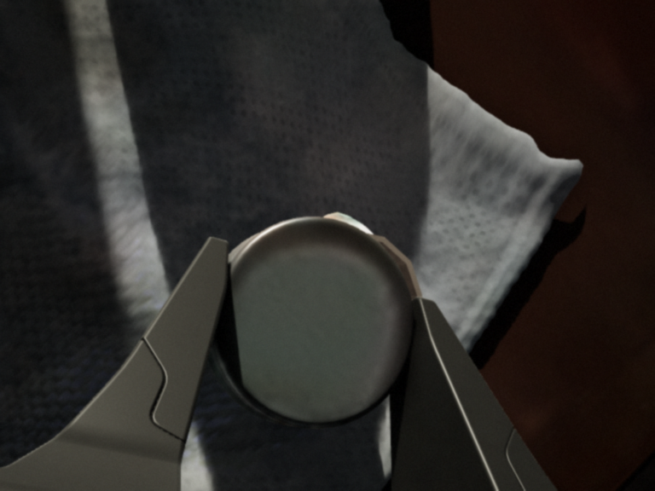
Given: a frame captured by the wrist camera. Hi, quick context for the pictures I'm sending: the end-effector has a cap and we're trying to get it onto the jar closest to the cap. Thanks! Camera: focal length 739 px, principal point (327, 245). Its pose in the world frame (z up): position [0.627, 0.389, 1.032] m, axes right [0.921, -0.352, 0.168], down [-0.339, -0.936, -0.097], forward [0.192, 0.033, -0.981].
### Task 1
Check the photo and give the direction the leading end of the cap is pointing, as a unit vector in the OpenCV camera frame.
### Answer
[-0.35, 0.15, 0.93]
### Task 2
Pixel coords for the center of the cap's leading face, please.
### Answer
(300, 323)
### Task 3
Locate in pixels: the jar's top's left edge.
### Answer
(284, 298)
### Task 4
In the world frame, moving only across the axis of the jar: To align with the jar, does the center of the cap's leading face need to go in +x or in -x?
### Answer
+x
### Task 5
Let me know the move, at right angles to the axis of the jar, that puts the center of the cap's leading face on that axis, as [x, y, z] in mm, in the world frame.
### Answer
[19.1, -0.8, 0.0]
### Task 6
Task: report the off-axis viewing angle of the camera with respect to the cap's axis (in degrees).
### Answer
18°
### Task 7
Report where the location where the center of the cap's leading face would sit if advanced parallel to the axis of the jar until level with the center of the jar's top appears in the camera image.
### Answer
(284, 322)
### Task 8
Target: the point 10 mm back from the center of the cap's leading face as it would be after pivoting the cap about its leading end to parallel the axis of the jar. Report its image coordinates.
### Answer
(307, 323)
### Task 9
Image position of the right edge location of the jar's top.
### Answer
(422, 299)
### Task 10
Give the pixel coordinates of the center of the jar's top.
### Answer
(354, 299)
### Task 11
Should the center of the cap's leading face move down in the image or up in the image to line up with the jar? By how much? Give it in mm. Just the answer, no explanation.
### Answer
up, 6.0 mm
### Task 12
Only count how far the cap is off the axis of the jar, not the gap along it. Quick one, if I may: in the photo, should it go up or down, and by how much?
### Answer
Up, 6.0 mm
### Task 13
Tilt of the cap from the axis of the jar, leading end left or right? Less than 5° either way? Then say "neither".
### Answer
left
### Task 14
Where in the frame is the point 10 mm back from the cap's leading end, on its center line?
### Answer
(316, 320)
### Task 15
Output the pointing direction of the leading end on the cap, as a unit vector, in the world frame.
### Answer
[-0.19, 0.01, -0.98]
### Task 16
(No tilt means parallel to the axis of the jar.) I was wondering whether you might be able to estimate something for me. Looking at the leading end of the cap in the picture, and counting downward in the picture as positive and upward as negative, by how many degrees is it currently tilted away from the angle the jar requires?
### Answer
+3°
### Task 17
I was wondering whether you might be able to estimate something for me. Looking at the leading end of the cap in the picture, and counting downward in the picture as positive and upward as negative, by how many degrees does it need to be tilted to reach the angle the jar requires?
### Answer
-3°
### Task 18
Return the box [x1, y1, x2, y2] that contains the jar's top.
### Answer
[286, 231, 421, 368]
